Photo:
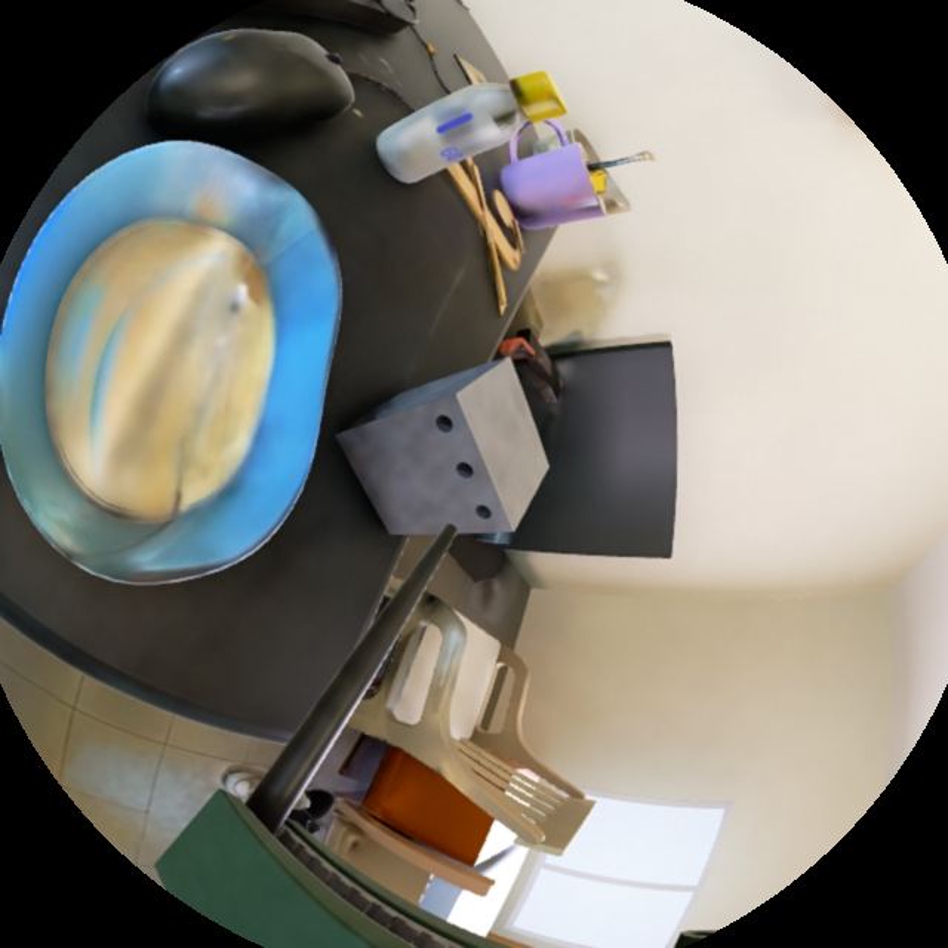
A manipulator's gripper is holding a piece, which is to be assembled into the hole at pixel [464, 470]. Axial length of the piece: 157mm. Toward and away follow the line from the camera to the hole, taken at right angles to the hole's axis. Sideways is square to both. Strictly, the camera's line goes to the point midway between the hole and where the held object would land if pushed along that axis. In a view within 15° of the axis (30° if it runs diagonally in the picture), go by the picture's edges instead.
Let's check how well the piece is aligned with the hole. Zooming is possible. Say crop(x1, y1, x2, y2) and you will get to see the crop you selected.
crop(380, 410, 550, 580)
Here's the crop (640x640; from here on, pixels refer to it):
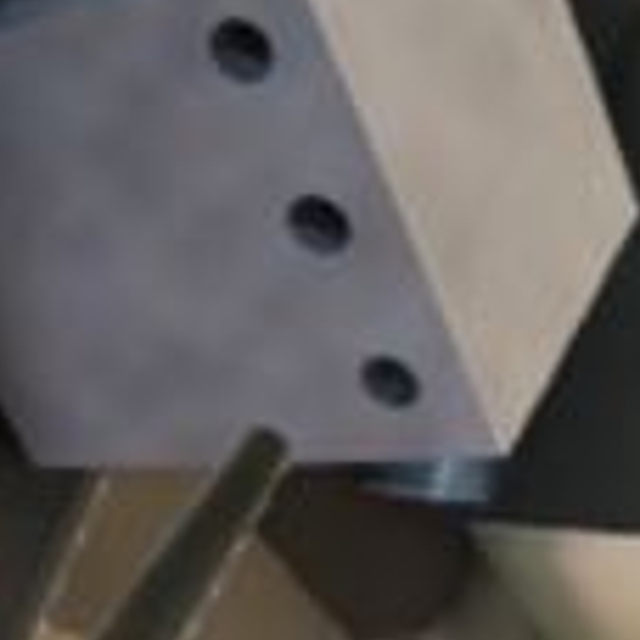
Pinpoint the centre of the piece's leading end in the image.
(270, 439)
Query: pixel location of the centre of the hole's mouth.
(318, 225)
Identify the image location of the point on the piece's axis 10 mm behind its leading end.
(212, 528)
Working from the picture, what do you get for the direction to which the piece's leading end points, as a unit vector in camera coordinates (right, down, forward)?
[0.35, -0.51, 0.79]
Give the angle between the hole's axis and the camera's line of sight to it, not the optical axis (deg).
42
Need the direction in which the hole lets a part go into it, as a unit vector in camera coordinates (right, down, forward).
[0.43, -0.51, 0.74]
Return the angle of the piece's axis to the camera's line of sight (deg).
47
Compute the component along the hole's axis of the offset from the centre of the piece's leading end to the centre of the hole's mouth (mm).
20.4
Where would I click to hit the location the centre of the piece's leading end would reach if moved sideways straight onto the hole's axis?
(193, 366)
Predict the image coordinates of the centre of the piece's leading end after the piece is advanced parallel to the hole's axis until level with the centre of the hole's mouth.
(385, 289)
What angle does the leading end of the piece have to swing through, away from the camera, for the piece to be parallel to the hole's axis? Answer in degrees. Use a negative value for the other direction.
-4
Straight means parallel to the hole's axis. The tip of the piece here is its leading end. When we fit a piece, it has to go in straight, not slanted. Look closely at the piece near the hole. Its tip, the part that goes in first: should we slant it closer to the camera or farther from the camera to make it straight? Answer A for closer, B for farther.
A
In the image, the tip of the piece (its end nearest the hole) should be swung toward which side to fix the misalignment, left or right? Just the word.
right
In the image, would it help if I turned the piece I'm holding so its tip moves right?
Yes
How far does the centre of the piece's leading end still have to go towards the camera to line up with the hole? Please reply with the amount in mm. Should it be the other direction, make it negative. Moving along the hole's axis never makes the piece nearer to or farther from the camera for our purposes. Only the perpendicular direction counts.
0.9
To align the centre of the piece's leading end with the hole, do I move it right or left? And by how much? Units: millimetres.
7.8 mm left
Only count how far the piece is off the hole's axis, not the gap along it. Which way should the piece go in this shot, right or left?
It should go left.
